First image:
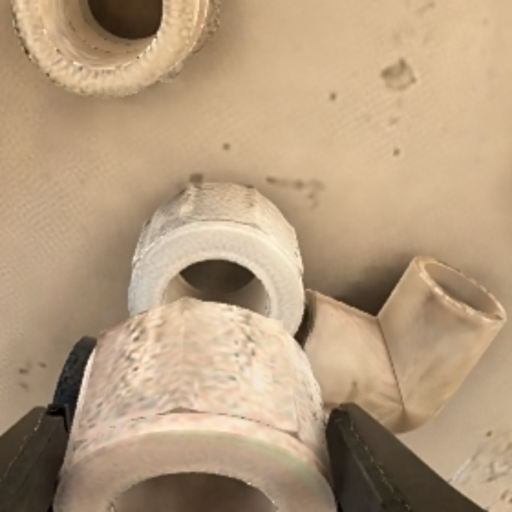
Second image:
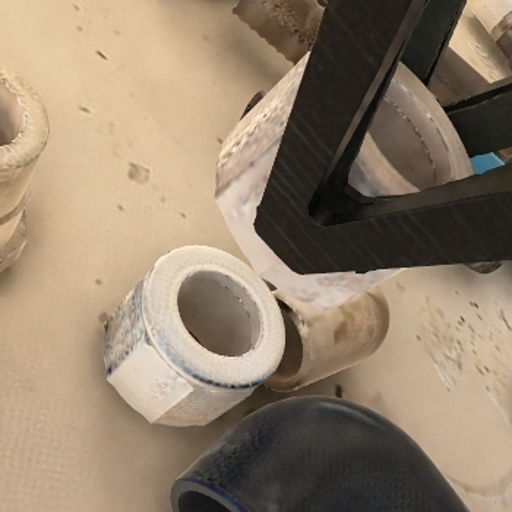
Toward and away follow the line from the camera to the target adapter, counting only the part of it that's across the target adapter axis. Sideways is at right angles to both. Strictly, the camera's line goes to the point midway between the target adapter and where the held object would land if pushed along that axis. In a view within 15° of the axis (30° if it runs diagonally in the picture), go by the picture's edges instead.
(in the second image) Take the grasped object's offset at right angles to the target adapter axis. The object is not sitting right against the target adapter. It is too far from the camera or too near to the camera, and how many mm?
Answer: Too near to the camera, by 2.2 mm.
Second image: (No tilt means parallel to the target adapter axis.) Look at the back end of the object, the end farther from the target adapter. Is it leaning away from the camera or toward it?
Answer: Away
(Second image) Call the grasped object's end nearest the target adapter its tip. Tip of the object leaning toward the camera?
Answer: Yes
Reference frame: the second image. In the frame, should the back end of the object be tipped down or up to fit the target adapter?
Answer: up
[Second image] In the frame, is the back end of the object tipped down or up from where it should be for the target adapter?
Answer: down
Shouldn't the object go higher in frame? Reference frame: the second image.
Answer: No
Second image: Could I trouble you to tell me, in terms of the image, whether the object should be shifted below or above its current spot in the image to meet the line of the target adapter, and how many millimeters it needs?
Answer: Below, 3.8 mm
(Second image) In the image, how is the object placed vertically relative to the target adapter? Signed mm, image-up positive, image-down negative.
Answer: +3.8 mm
